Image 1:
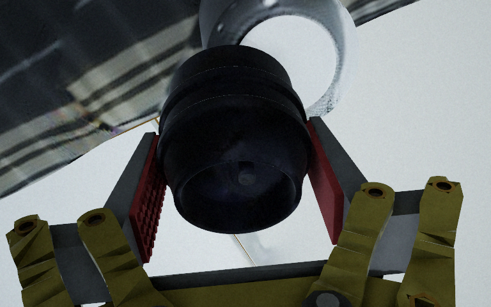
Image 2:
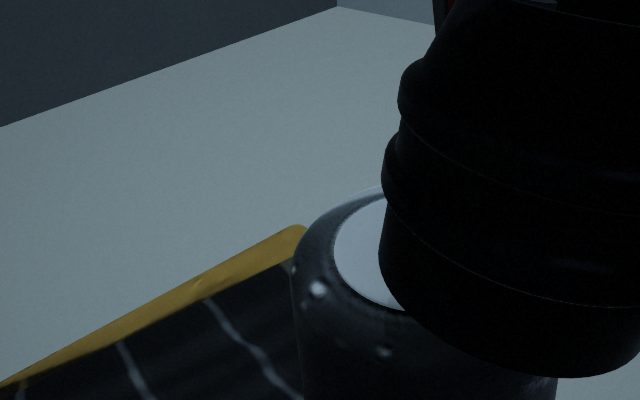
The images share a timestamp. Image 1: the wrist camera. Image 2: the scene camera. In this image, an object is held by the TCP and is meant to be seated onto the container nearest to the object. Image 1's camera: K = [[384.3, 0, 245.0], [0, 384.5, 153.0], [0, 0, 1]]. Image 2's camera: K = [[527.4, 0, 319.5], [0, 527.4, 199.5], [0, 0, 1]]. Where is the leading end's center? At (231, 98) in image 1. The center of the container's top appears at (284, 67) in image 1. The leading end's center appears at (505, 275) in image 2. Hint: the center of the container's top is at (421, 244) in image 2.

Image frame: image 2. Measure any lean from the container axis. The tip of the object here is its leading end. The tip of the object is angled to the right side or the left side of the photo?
It is angled to the left side.
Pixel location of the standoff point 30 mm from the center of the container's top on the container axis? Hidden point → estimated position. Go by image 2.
(420, 151)
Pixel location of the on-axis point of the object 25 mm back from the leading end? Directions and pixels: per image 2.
(539, 181)
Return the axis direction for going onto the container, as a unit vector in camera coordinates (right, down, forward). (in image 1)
[-0.05, -0.55, 0.83]
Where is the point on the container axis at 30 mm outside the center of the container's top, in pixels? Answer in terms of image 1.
(294, 93)
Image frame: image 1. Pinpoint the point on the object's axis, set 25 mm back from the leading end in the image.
(233, 134)
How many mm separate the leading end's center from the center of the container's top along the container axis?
9 mm
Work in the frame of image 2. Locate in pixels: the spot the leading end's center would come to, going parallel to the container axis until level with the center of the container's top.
(502, 303)
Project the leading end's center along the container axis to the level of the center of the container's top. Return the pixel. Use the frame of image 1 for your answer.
(230, 90)
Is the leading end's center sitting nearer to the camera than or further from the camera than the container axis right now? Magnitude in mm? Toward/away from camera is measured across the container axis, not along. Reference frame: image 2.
20 mm nearer
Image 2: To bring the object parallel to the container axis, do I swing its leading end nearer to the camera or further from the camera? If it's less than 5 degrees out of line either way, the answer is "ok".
Further
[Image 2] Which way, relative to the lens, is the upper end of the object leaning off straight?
Away from the lens
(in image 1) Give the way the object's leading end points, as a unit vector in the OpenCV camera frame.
[-0.07, -0.73, 0.68]
